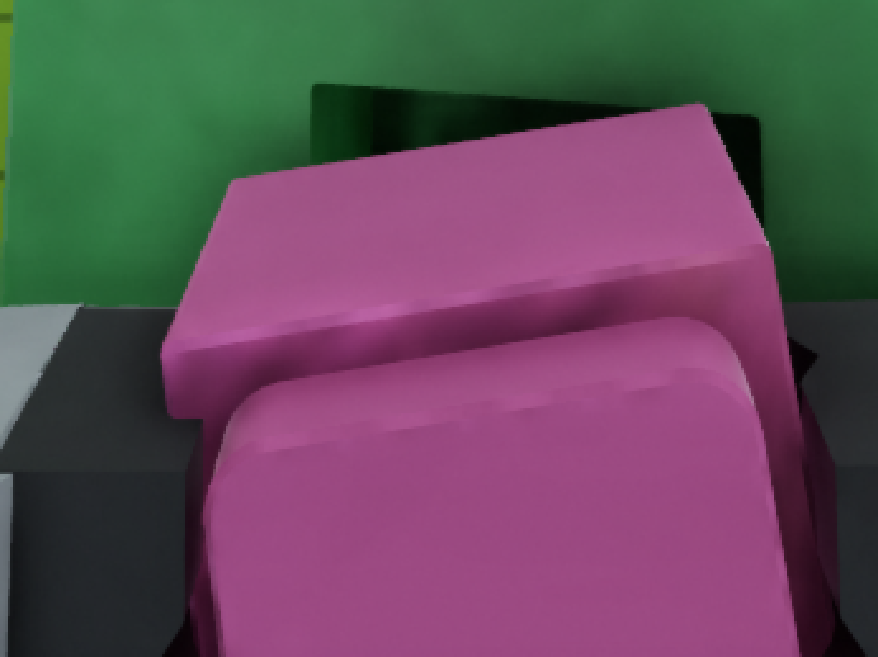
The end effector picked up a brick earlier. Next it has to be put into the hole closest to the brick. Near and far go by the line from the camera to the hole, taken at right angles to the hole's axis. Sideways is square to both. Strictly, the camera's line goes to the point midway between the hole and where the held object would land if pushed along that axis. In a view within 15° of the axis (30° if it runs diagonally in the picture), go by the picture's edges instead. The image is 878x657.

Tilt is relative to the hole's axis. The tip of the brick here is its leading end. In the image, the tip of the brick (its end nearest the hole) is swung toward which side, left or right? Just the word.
left

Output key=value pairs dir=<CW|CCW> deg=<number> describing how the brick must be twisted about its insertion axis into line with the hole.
dir=CW deg=8

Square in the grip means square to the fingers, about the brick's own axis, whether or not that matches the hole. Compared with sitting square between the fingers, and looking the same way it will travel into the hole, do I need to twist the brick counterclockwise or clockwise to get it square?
clockwise
